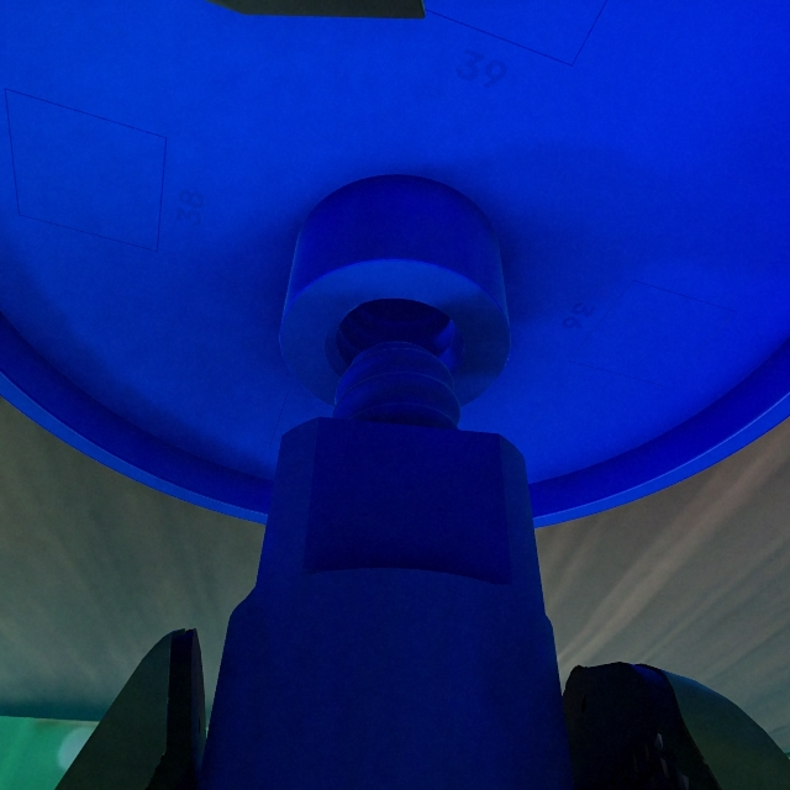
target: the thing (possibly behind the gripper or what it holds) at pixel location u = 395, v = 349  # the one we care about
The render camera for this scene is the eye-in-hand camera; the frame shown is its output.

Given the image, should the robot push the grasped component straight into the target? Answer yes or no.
Yes. It's lined up and straight, so slide it straight in.
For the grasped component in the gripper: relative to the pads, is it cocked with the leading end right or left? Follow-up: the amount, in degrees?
1° left
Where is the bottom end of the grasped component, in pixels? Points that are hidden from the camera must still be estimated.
[397, 372]
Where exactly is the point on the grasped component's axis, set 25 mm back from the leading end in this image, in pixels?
[393, 488]
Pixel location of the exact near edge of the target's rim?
[396, 297]
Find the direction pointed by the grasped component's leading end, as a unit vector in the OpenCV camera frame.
[0.02, -0.76, 0.65]
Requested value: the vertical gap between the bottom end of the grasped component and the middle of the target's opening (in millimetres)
6
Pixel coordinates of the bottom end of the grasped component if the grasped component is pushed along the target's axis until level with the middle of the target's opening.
[397, 349]
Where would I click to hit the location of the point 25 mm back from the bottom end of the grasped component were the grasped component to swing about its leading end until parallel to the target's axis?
[393, 489]
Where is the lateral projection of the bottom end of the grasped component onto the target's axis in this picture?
[394, 372]
